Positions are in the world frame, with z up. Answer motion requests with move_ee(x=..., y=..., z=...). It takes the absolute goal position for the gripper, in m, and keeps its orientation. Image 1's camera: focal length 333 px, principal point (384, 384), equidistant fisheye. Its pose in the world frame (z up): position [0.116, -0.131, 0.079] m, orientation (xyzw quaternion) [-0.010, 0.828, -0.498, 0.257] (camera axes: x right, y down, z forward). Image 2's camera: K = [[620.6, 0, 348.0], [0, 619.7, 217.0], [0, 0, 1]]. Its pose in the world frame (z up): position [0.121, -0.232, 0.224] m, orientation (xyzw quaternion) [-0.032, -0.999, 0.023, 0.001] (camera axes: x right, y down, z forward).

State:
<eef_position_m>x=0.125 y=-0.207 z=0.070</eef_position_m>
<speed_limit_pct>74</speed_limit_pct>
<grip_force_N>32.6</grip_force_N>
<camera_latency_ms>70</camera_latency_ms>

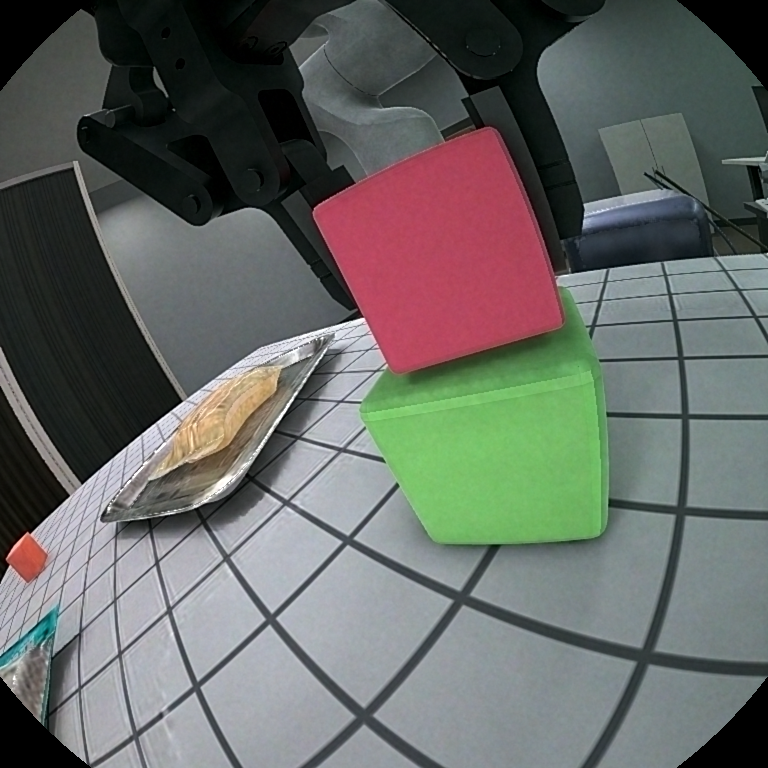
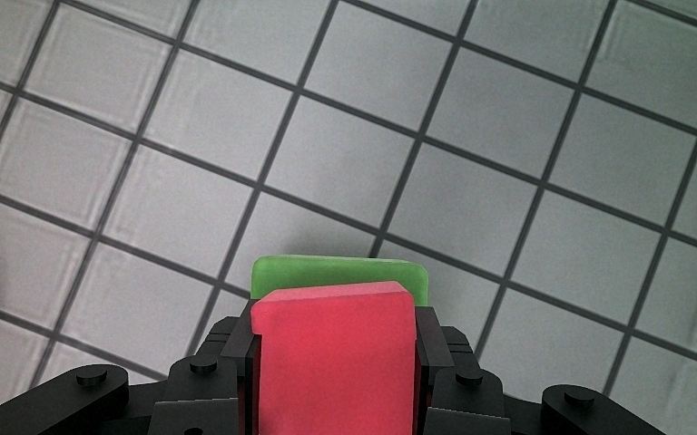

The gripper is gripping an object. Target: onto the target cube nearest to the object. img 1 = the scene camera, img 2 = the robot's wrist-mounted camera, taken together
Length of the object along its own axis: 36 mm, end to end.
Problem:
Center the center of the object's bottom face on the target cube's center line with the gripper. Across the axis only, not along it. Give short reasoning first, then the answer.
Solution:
Now at x=0.125 y=-0.207 z=0.070
Move by x=0.001 y=0.000 z=0.000
x: 0.125 + 0.001 = 0.126
y: -0.207 + 0.000 = -0.207
z: 0.070 + 0.000 = 0.070
Final answer: move_ee(x=0.126, y=-0.207, z=0.070)
